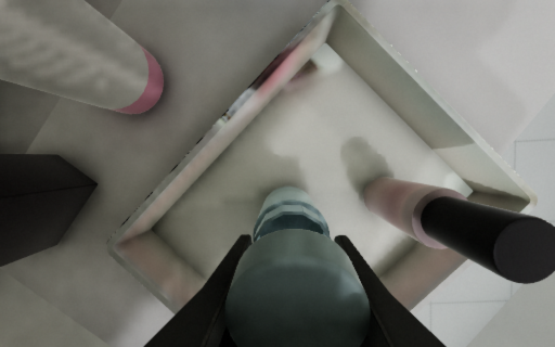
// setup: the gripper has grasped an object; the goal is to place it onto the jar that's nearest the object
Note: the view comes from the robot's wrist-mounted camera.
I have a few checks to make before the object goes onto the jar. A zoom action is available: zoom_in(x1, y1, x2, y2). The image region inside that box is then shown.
zoom_in(140, 147, 340, 347)
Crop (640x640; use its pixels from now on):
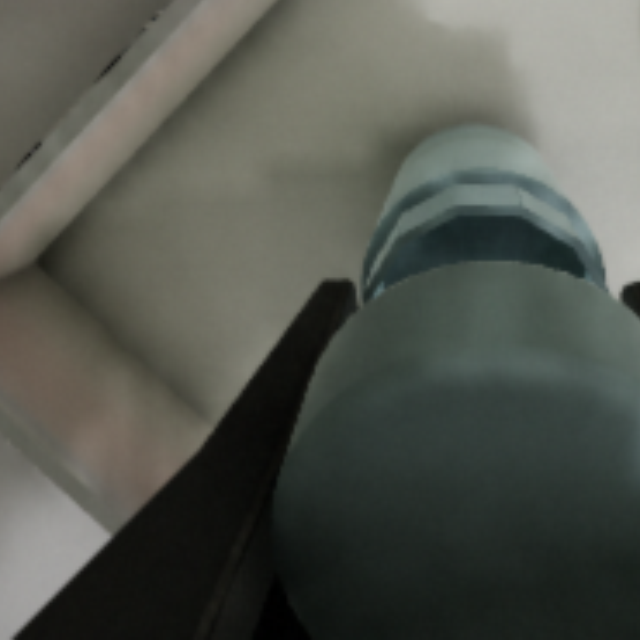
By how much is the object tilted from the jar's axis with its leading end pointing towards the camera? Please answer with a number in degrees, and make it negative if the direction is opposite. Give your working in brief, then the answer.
Leading end at (493, 424)
10 mm back along its center line: (497, 501)
If it were straight, that would be at (499, 485)
The difference has a component of 16.6 px further from the camera
At about 9.84 px/mm, that's 16.6 / 9.84 = 1.7 mm
Its rear end leans asin(1.7 / 10) = 10° that way, so its leading end points nearer to the camera
Answer: 10
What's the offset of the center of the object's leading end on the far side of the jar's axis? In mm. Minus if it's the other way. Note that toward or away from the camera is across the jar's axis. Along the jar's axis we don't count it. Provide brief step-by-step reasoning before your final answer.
Leading end at (493, 424), jar at (487, 329)
Gap along the axis ≈ 19.2 mm
Pushed straight on, it lands at (485, 344)
Its miss has a component of 15.2 px further from the camera
Scale that way ≈ 6.91 px/mm
Offset = 15.2 / 6.91 = 2.2 mm
Answer: 2.2
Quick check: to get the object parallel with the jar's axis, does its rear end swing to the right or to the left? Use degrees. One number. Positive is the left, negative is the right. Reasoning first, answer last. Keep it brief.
Leading end at (493, 424)
10 mm back along its center line: (497, 501)
If it were straight, that would be at (499, 485)
The difference has a component of 3.6 px to the left
At about 10.28 px/mm, that's 3.6 / 10.28 = 0.4 mm
Its rear end leans asin(0.4 / 10) = 2° that way, so its leading end points to the right
Answer: -2
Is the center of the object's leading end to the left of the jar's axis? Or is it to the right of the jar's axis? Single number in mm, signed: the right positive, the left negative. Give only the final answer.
-0.4
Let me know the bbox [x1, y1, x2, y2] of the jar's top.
[361, 204, 614, 450]
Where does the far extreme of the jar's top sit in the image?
(499, 451)
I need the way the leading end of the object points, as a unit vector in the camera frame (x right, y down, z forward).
[0.04, -0.25, 0.97]
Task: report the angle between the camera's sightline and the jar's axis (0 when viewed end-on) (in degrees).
25°
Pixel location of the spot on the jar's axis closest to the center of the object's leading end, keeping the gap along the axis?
(495, 405)
